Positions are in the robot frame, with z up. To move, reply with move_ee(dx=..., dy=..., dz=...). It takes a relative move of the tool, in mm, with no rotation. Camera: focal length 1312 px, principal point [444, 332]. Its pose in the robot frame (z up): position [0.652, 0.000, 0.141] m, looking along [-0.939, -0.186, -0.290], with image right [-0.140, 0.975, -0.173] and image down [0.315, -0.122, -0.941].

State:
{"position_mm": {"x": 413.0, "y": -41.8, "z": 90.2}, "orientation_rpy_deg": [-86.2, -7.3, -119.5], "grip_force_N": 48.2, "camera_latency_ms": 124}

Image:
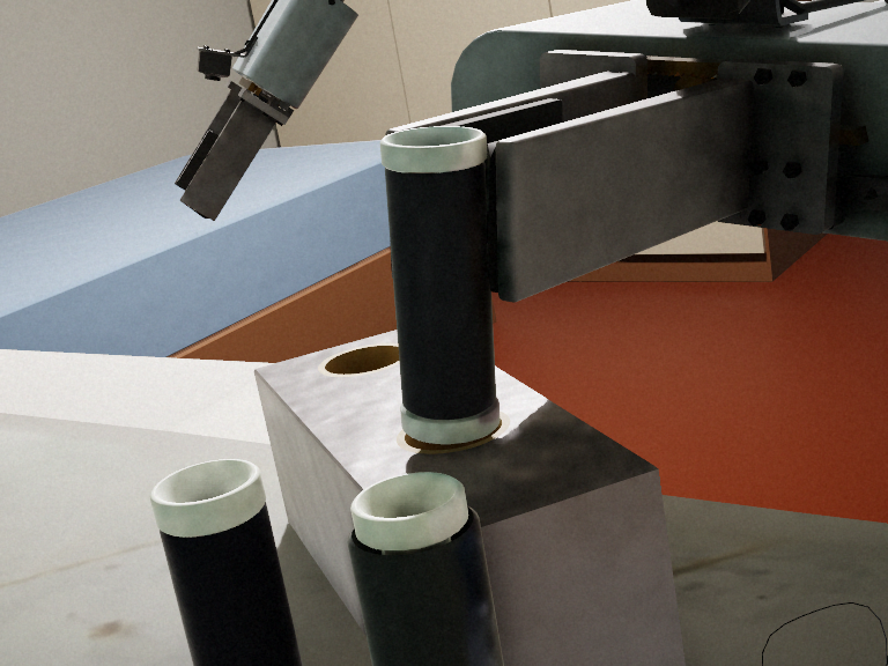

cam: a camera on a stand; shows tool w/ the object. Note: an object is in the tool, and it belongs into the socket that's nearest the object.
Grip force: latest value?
48.2 N
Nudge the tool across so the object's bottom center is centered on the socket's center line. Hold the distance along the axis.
move_ee(dx=-8.0, dy=-1.4, dz=0.0)
